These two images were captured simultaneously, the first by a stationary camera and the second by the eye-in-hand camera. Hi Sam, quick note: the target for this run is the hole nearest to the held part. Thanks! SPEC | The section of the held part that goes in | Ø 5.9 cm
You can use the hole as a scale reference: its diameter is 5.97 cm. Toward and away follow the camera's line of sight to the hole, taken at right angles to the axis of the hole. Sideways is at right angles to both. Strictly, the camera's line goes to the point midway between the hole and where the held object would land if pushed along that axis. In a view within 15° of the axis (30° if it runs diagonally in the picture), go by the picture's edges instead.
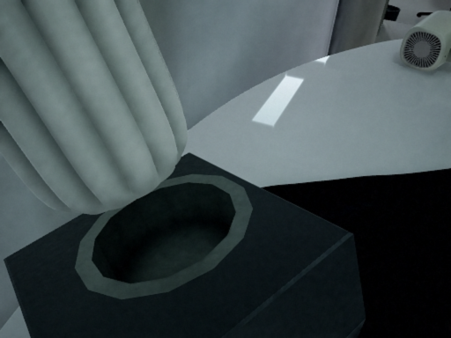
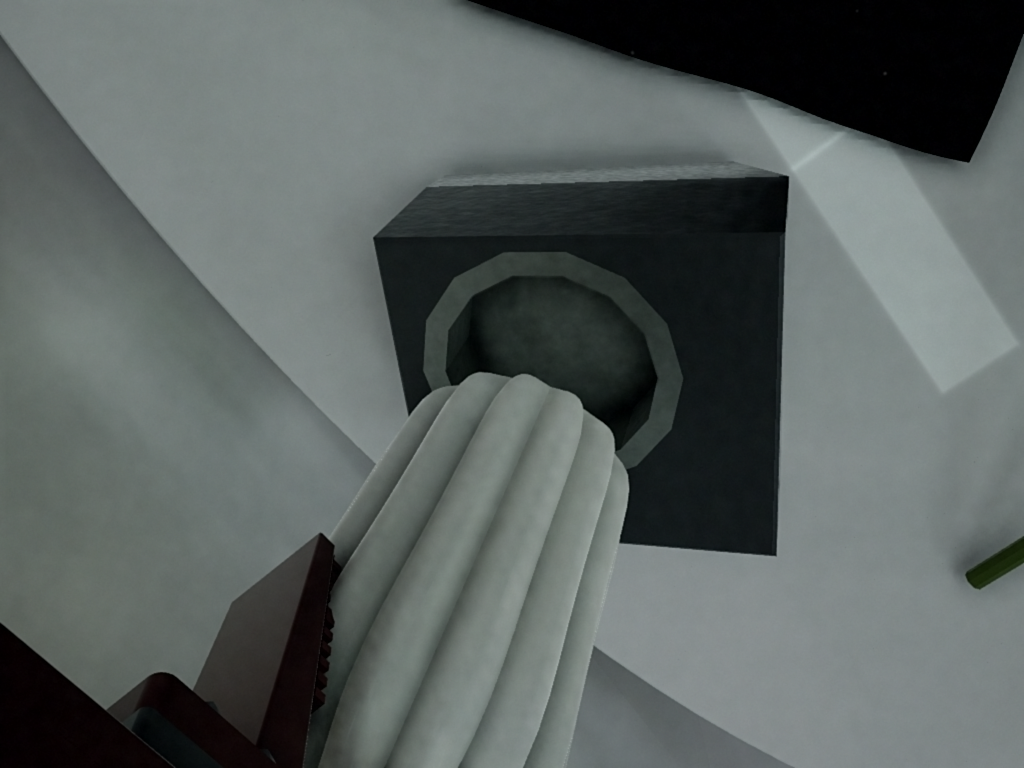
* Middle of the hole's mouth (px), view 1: (163, 225)
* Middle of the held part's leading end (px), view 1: (124, 173)
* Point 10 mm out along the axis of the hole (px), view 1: (154, 206)
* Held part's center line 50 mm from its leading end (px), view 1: (48, 40)
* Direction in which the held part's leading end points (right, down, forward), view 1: [0.33, 0.80, 0.51]
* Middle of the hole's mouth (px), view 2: (547, 374)
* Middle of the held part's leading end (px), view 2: (523, 447)
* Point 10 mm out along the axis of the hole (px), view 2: (539, 392)
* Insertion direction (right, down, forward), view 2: [0.27, -0.50, 0.83]
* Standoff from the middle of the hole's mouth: 28.4 mm
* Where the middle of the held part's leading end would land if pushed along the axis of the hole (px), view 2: (550, 390)
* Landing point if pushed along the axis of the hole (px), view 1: (152, 233)
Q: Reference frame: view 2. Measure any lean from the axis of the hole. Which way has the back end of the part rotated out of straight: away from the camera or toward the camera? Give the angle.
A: Away from the camera, 4°
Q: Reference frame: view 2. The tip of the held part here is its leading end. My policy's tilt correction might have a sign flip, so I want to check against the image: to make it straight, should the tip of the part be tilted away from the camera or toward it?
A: The tip should be tilted away from the camera.
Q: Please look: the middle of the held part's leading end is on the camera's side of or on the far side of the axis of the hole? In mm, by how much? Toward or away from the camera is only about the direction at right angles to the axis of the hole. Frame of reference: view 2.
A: Far side, 4.5 mm
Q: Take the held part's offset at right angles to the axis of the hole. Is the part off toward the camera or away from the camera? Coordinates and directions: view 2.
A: away from the camera
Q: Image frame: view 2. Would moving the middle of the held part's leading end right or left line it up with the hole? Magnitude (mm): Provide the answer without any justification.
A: Left, 2.5 mm
